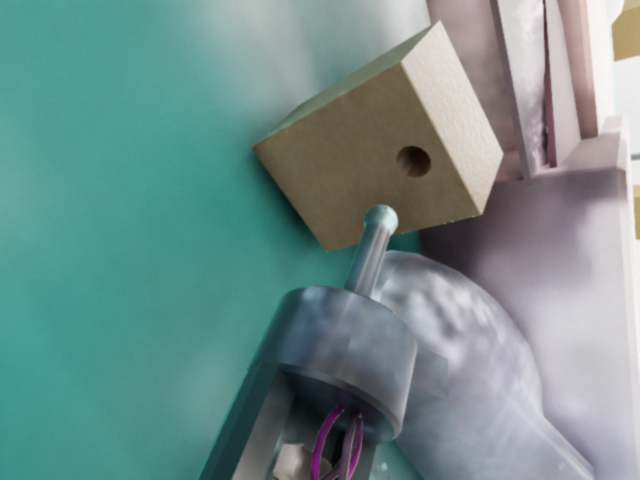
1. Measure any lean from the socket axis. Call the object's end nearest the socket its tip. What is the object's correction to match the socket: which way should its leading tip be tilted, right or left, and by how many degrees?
Right, 9 degrees

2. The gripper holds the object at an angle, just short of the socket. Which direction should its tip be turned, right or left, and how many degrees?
Right, 9 degrees

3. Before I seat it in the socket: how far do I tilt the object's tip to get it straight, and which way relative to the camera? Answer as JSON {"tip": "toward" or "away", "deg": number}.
{"tip": "away", "deg": 2}

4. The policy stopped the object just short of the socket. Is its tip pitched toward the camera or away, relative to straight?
Its tip is pitched toward the camera.

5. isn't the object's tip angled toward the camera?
yes

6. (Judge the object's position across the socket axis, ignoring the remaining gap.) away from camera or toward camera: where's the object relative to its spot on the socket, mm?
away from camera, 0.9 mm
